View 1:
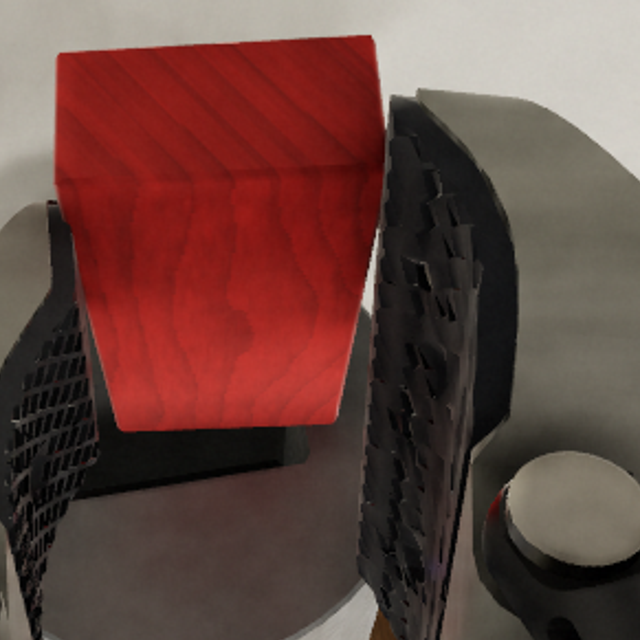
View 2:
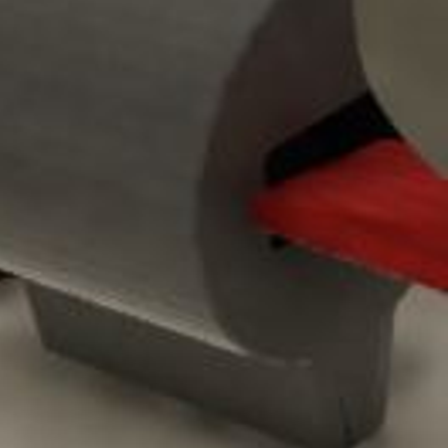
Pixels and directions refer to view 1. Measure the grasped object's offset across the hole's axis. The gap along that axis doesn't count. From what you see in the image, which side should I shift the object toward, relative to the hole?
The left
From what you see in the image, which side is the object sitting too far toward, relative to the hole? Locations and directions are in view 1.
The right
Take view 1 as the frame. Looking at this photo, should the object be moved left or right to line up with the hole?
It should be moved left.
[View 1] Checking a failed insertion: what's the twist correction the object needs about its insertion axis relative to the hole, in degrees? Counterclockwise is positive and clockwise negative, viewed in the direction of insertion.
7.7°
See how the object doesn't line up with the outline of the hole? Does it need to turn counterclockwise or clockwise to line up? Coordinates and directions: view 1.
counterclockwise
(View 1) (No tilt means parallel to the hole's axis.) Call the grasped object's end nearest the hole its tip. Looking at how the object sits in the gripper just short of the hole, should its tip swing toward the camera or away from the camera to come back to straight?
Its tip should swing 1.7° toward the camera.
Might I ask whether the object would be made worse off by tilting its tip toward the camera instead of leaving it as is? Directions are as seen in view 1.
No
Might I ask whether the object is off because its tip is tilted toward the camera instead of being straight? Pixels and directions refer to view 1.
No
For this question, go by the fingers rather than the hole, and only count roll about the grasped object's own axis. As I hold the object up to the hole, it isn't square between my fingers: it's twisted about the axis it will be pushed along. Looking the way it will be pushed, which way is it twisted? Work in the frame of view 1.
Counterclockwise
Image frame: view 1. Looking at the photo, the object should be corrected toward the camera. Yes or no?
Yes
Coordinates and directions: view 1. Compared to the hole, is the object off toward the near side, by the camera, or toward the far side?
Toward the far side, 1.4 mm.
